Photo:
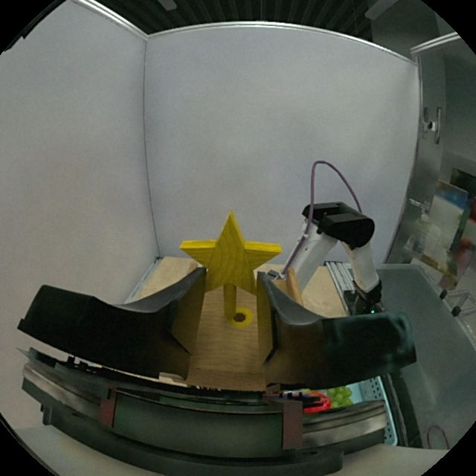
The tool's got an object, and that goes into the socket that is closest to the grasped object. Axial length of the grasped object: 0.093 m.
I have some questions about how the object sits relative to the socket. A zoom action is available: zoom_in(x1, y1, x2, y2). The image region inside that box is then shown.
zoom_in(180, 250, 280, 350)
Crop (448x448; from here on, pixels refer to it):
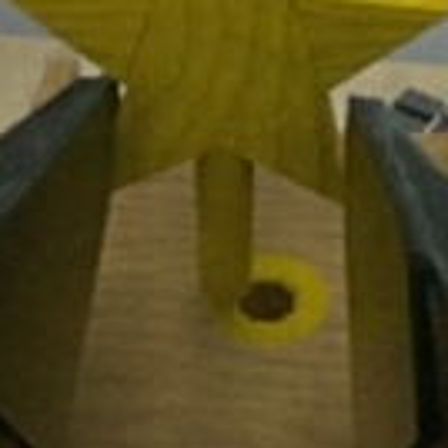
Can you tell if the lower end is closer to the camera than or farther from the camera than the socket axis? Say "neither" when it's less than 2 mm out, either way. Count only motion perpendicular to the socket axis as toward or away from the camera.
neither
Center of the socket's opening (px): (266, 298)
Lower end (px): (225, 290)
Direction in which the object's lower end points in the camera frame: [-0.02, 0.89, 0.46]
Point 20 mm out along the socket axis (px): (268, 228)
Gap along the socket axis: 3 mm
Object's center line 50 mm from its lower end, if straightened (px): (223, 83)
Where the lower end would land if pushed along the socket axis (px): (225, 301)
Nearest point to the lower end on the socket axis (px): (266, 287)
